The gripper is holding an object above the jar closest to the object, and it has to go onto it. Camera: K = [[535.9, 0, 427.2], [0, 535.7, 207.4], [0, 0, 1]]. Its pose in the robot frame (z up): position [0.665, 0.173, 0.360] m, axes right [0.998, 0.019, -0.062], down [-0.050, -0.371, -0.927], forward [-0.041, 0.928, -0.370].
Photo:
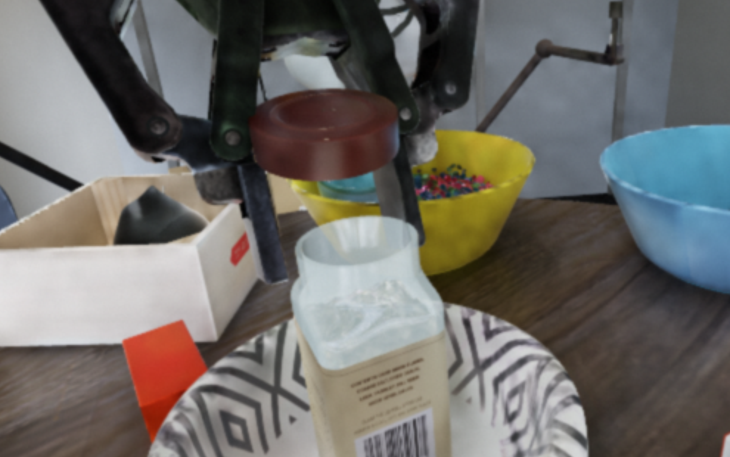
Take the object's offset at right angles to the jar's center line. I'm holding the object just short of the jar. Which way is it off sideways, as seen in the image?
Left.
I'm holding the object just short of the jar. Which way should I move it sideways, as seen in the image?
Right.
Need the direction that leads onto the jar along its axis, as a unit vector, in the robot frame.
[0.00, 0.00, -1.00]
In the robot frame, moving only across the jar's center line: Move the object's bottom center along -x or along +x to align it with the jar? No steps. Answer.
+x
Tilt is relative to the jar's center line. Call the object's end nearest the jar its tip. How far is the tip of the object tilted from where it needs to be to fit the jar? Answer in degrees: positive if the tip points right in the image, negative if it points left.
-2°
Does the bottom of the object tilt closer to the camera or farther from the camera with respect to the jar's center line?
Farther
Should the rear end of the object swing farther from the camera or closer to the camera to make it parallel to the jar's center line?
Farther
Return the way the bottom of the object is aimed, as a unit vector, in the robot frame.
[-0.07, 0.15, -0.99]
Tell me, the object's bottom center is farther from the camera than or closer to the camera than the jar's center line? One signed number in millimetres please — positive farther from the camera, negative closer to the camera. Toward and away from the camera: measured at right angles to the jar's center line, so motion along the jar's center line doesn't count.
+9.5
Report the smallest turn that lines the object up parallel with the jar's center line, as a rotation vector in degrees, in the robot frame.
[-9, -4, 0]
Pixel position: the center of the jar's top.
(357, 239)
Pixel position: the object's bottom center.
(327, 148)
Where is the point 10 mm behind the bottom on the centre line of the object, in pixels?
(325, 118)
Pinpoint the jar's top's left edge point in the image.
(294, 248)
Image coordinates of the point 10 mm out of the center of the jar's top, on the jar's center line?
(353, 210)
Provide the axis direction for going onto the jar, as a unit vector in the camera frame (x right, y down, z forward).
[0.06, 0.93, 0.37]
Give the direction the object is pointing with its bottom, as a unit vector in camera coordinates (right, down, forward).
[-0.01, 0.86, 0.51]
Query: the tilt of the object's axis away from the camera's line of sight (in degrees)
66
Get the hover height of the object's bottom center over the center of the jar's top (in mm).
27.8
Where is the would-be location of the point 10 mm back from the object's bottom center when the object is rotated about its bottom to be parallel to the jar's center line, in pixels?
(323, 116)
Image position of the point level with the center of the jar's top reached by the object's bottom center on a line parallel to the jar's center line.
(338, 230)
